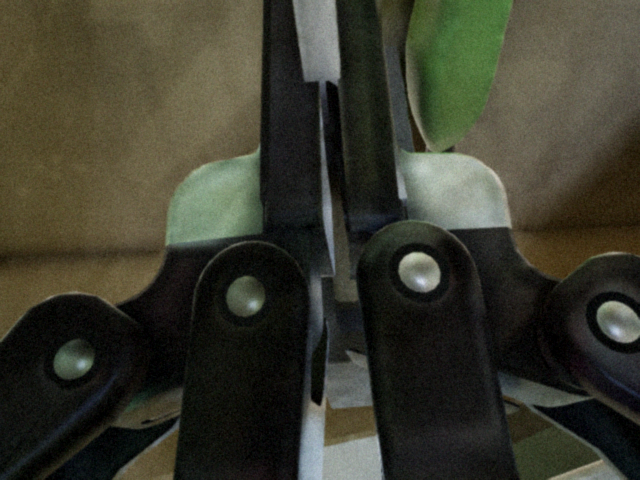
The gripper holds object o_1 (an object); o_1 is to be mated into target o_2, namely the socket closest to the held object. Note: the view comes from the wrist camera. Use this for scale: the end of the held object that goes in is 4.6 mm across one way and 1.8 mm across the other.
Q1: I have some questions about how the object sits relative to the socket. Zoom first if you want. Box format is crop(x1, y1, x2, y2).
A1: crop(260, 210, 410, 360)
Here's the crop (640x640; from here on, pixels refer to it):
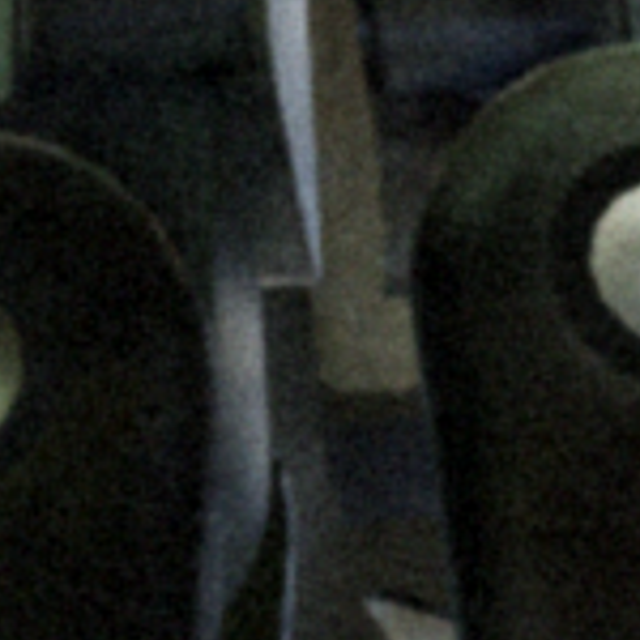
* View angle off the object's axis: 30°
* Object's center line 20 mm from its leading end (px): (346, 131)
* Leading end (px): (372, 379)
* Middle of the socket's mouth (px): (401, 468)
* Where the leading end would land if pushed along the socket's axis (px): (377, 403)
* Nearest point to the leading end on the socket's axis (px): (397, 445)
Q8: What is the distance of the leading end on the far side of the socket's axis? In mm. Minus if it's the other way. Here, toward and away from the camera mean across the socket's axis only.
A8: 3
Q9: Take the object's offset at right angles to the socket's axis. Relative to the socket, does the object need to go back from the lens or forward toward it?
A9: Forward toward the lens, 3 mm.
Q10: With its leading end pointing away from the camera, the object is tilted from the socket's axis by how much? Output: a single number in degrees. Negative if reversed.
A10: -7
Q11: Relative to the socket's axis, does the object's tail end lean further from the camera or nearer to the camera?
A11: Further
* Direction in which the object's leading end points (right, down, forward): [0.09, 0.59, 0.80]
